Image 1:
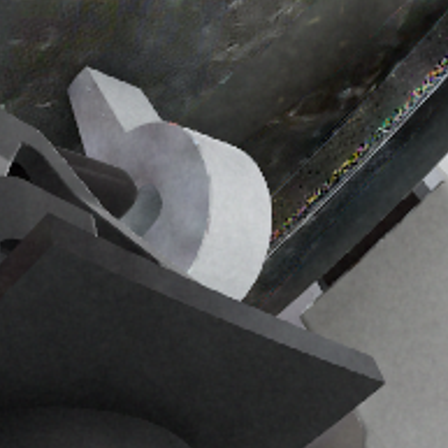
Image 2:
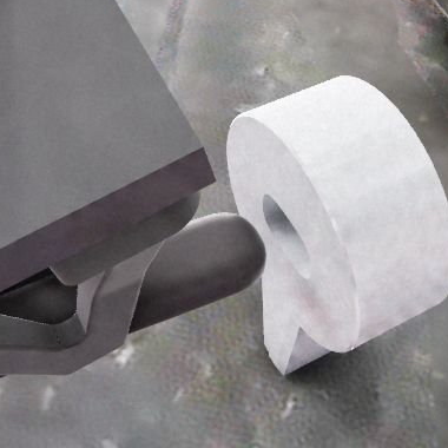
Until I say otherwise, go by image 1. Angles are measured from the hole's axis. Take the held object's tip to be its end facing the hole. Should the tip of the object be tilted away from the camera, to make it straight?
No
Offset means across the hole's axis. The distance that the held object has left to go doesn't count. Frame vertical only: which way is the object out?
Toward the top
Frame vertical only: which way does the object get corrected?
Toward the bottom
